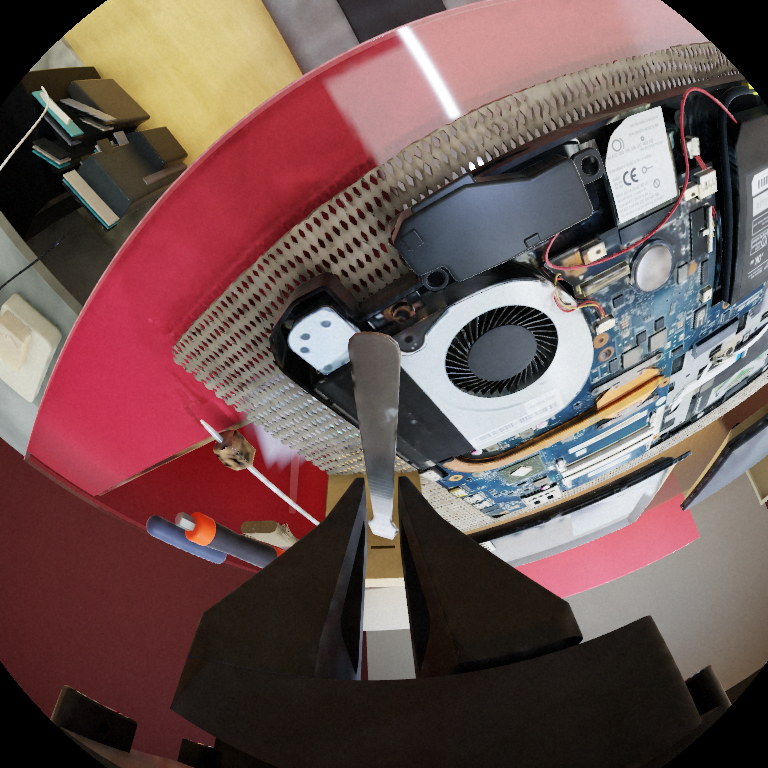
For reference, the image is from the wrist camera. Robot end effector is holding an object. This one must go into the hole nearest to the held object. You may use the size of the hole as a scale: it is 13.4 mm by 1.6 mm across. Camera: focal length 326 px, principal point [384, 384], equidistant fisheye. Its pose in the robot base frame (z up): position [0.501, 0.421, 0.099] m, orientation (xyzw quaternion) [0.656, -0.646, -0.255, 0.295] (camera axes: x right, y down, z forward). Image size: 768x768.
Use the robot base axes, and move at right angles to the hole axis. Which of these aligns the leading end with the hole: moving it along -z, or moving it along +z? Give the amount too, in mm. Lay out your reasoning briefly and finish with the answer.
Move right ≈ -0.6 mm, along [0.05, -1.00, 0.00]
Move farther from the camera ≈ -0.1 mm, along [0.00, 0.00, -1.00]
z: -0.6 × 0.0 + -0.1 × -1.0 = 0.1 mm
Final answer: +z, 0.1 mm
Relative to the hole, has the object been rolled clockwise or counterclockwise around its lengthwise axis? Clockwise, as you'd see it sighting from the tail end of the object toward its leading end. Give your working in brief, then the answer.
Across its leading end, its midline runs from [373, 534] to [393, 539]
Matched to the hole, that would run from [373, 536] to [393, 536]
So it's rolled about 18° clockwise
Final answer: Clockwise
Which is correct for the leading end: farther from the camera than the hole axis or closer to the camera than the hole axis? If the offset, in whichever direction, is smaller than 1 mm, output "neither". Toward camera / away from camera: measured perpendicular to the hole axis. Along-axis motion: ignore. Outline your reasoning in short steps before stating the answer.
Leading end at [383, 536], hole at [382, 547]
Gap along the axis ≈ 19.8 mm
Pushed straight in, it lands at [383, 547]
Its miss has a component of 0.1 px farther from the camera
Scale that way ≈ 1.7 px/mm
Offset = 0.1 / 1.7 = 0.1 mm
Final answer: neither
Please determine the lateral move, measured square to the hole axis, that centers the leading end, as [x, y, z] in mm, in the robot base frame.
[0.0, 0.6, 0.1]
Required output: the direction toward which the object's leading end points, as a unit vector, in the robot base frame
[-1.00, -0.05, 0.00]
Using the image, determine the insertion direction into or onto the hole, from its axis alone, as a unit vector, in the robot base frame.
[-1.00, -0.05, 0.00]
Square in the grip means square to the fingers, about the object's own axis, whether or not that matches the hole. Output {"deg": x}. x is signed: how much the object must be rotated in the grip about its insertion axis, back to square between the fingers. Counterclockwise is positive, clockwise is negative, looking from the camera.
{"deg": 18}
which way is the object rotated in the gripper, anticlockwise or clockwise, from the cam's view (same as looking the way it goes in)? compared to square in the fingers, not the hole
clockwise
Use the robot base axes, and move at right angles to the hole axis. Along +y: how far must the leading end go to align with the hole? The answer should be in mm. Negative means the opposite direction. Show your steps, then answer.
Move right ≈ -0.6 mm, along [0.05, -1.00, 0.00]
Move farther from the camera ≈ -0.1 mm, along [0.00, 0.00, -1.00]
y: -0.6 × -1.0 + -0.1 × 0.0 = 0.6 mm
Final answer: +0.6
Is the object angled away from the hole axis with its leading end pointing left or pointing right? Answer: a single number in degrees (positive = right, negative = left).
0
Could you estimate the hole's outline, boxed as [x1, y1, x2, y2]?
[370, 545, 395, 548]
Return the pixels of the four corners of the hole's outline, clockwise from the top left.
[370, 546], [395, 545], [395, 548], [370, 548]
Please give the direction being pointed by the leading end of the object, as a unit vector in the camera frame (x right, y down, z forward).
[0.02, 0.69, 0.72]
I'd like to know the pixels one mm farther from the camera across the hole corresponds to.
1.7
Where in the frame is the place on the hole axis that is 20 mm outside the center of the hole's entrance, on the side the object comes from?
[382, 536]
